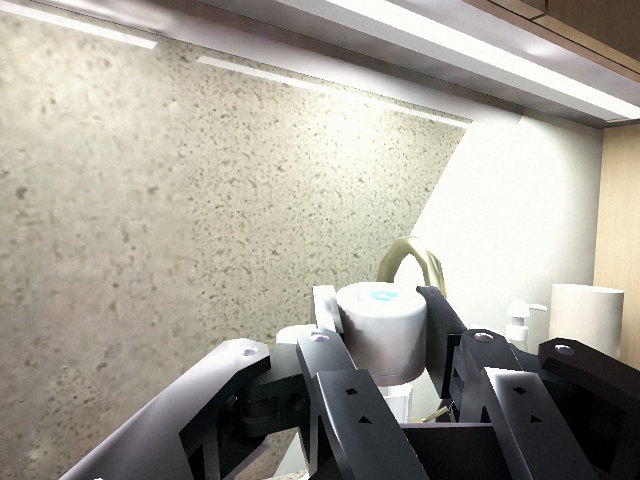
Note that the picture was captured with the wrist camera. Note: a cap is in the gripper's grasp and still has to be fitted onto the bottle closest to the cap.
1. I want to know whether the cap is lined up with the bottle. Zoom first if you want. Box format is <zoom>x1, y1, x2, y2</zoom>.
<zoom>300, 260, 470, 430</zoom>
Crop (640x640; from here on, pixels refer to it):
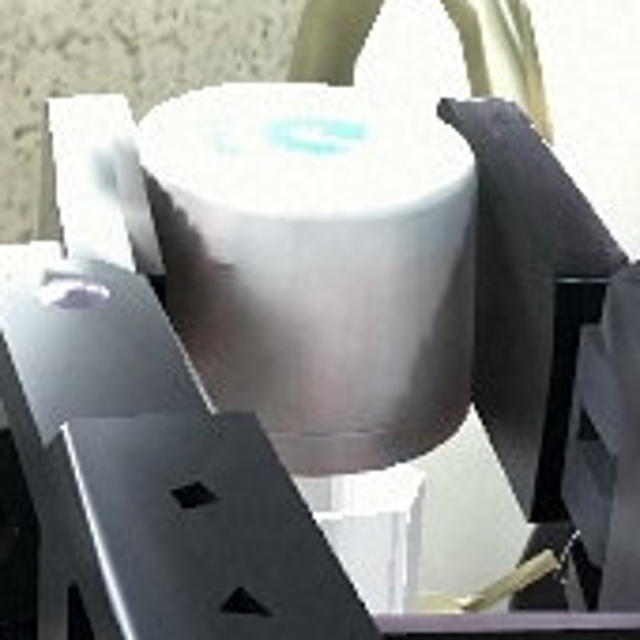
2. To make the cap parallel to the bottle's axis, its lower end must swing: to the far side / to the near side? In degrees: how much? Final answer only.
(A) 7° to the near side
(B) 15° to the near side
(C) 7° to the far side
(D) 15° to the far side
B
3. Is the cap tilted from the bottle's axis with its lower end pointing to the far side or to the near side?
Far side
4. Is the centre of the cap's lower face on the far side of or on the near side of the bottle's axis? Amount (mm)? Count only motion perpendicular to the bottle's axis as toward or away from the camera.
Near side, 0.5 mm
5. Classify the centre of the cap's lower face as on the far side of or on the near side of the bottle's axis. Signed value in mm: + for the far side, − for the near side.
-0.5
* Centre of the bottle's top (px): [278, 469]
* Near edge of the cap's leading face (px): [281, 479]
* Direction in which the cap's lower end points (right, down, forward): [-0.03, 0.96, 0.27]
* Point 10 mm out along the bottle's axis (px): [285, 360]
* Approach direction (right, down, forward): [-0.06, 1.00, 0.01]
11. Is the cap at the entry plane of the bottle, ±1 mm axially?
No
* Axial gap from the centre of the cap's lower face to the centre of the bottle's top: 8.5 mm
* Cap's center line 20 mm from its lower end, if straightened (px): [302, 158]
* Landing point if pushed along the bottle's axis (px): [282, 471]
